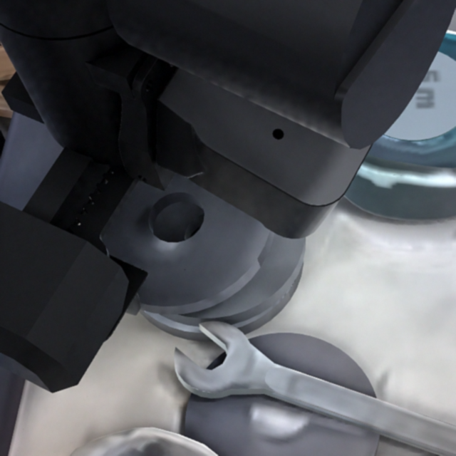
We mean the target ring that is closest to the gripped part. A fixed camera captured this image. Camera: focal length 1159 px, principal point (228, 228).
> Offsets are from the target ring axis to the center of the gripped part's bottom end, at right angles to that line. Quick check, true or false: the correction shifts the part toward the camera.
False
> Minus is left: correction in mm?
11 mm
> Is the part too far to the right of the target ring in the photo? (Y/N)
N
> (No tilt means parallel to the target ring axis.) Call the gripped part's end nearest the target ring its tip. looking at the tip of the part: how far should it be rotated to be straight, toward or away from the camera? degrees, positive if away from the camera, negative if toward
-3°
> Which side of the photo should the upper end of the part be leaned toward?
The right.
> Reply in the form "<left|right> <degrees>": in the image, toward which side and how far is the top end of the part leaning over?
left 5
